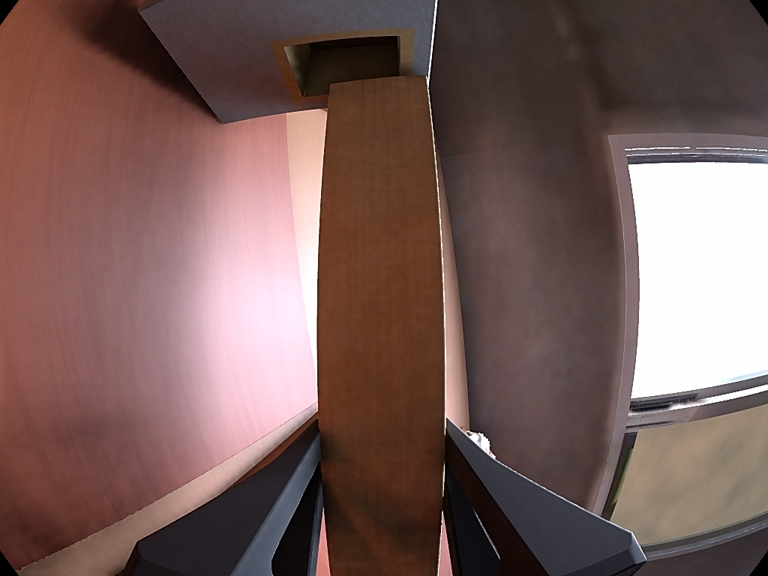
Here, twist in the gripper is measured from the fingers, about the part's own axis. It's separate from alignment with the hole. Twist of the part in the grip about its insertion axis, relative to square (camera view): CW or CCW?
CCW
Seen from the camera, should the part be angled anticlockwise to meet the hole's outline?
No
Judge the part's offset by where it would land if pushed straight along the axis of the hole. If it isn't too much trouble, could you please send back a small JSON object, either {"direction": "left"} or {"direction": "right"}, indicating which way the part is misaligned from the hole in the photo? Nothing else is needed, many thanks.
{"direction": "right"}
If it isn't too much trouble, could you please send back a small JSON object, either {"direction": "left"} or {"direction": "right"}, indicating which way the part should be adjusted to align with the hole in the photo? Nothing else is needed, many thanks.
{"direction": "left"}
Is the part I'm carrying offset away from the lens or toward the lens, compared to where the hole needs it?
It's offset away from the lens.
